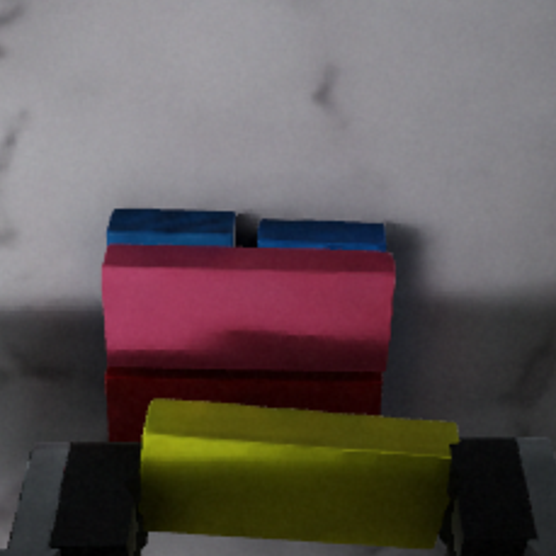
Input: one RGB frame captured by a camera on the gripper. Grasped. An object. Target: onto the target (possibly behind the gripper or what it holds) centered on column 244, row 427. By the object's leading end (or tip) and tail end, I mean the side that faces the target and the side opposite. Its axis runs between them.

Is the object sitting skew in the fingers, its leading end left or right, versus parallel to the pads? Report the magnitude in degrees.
0 degrees
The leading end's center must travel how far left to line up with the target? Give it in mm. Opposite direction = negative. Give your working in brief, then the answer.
Leading end at (296, 456), target at (244, 427)
Gap along the axis ≈ 14.4 mm
Pushed straight on, it lands at (297, 387)
Its miss has a component of 51.3 px right
Scale that way ≈ 6.38 px/mm
Offset = 51.3 / 6.38 = 8.0 mm
So: 8.0
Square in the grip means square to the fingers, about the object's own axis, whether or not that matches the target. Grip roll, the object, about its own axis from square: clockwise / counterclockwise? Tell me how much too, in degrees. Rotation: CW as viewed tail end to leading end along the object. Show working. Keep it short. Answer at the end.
Across its leading end, its midline runs from (144, 445) to (443, 467)
Square in the fingers, that would run from (144, 458) to (446, 454)
So it's rolled about 7° clockwise
So: clockwise, 7 degrees
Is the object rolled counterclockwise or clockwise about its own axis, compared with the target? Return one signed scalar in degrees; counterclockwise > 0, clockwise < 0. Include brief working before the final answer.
Across its leading end, its midline runs from (144, 445) to (443, 467)
Matched to the target, that would run from (144, 456) to (445, 456)
So it's rolled about 6° clockwise
So: -6
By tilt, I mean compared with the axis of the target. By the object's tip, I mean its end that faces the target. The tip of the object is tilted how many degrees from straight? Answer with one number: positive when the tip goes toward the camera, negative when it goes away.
+4°
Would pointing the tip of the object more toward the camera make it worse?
Yes
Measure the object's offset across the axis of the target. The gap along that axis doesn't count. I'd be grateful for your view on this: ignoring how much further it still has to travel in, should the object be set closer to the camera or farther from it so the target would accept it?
farther
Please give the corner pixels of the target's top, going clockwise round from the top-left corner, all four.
(102, 376), (384, 381), (376, 474), (109, 471)
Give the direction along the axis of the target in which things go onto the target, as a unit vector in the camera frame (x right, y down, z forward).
[-0.04, -0.46, 0.89]
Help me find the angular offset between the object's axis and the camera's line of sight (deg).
49 degrees
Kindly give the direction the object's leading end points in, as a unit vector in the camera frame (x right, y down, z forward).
[-0.06, -0.52, 0.85]
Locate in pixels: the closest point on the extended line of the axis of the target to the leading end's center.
(238, 497)
